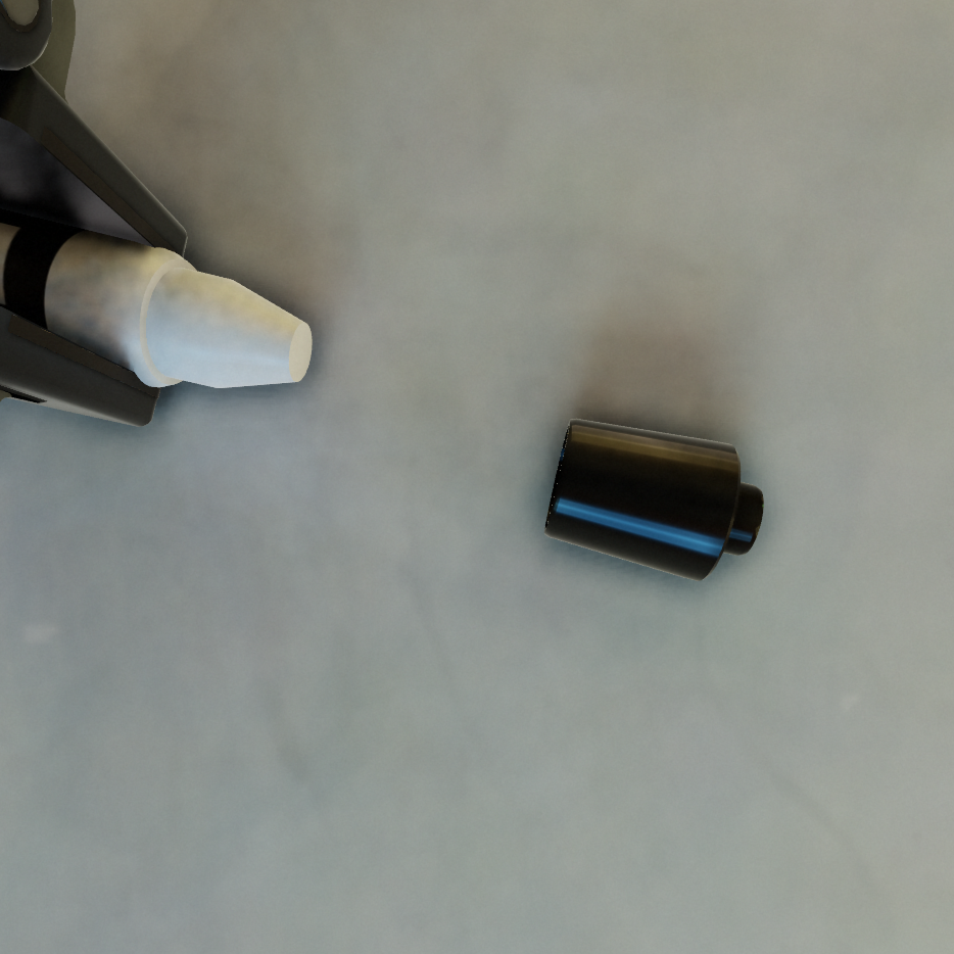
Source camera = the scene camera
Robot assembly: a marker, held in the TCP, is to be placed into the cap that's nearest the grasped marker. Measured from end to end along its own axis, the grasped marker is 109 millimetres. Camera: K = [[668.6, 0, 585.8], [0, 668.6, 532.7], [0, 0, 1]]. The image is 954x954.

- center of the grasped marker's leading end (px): (300, 352)
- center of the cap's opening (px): (557, 476)
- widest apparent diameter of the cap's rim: 107 px
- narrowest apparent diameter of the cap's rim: 3 px
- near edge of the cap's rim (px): (558, 479)
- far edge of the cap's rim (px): (556, 474)
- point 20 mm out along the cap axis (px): (411, 443)
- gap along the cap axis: 37.5 mm
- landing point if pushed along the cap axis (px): (569, 417)
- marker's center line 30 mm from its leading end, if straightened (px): (70, 297)
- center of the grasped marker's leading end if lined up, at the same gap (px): (280, 412)

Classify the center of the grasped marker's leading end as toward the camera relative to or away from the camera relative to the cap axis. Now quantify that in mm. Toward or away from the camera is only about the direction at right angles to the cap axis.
Can't tell exactly from this view: probably between 5.0 mm toward and 7.0 mm away. I'd look again from closer, or from another side.

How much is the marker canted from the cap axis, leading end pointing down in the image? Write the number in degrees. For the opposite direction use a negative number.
0

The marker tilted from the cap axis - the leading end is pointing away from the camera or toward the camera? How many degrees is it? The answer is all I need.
0 deg
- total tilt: 1 deg
